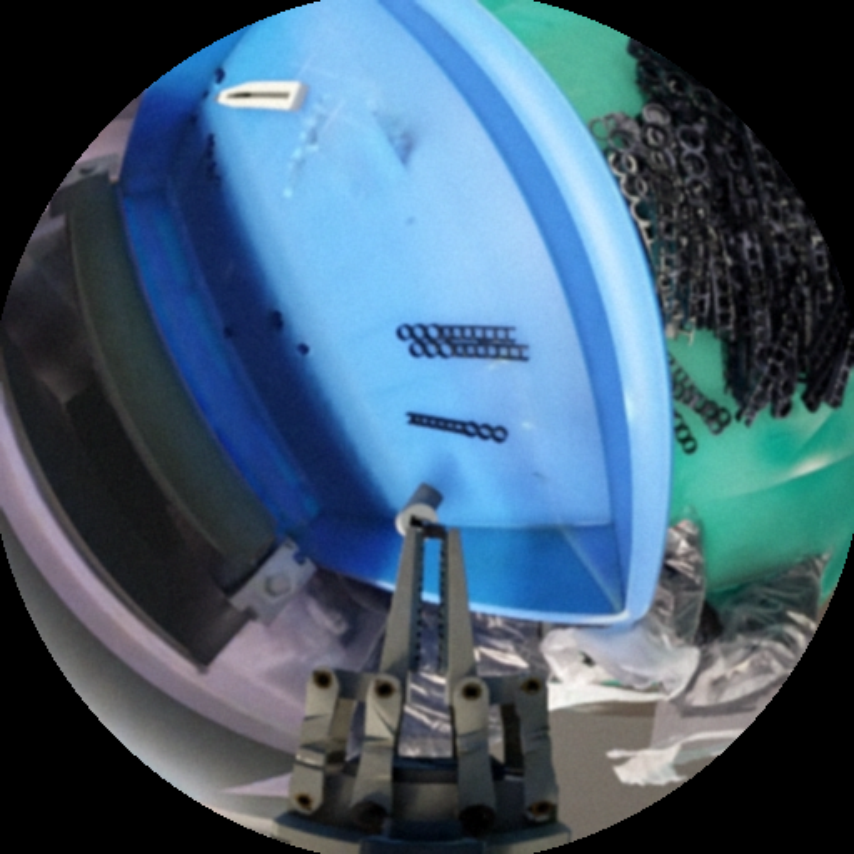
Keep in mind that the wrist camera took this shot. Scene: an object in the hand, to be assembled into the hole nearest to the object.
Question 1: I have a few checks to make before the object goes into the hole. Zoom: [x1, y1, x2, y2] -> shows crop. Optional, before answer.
[330, 430, 500, 600]
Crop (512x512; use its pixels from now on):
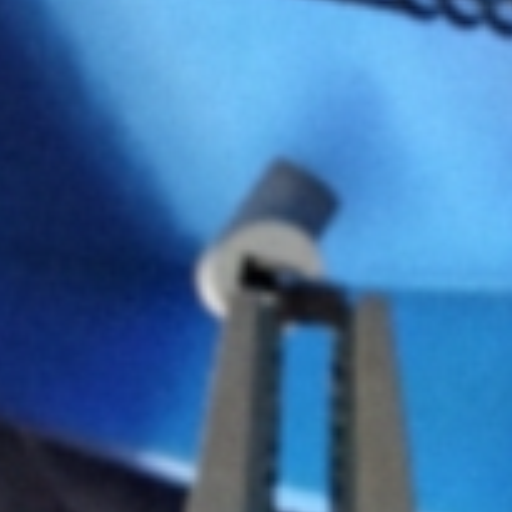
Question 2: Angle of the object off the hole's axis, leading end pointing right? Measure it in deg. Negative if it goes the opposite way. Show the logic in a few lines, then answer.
Leading end at (308, 289)
50 mm back along its center line: (309, 299)
If it were straight, that would be at (380, 298)
The difference has a component of 69.2 px left
At about 7.99 px/mm, that's 69.2 / 7.99 = 8.7 mm
Its back end leans asin(8.7 / 50) = 10° that way, so its leading end points right
Answer: 10
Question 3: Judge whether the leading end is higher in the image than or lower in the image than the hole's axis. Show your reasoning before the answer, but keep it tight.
Leading end at (308, 289), hole at (269, 278)
Gap along the axis ≈ 20.2 mm
Pushed straight in, it lands at (290, 287)
Its miss has a component of 9.0 px down in the image
Scale that way ≈ 4.99 px/mm
Offset = 9.0 / 4.99 = 1.8 mm
Answer: lower
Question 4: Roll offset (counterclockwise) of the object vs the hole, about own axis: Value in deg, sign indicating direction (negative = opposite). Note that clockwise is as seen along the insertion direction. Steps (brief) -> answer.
Across its leading end, its midline runs from (288, 287) to (328, 291)
Matched to the hole, that would run from (288, 284) to (327, 294)
So it's rolled about 9° counterclockwise
Answer: 9
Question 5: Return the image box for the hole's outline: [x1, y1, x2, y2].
[238, 255, 300, 300]
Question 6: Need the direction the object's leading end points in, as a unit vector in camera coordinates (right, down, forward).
[0.02, 0.30, 0.95]
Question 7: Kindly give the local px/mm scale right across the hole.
5.0
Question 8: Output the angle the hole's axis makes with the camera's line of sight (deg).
8
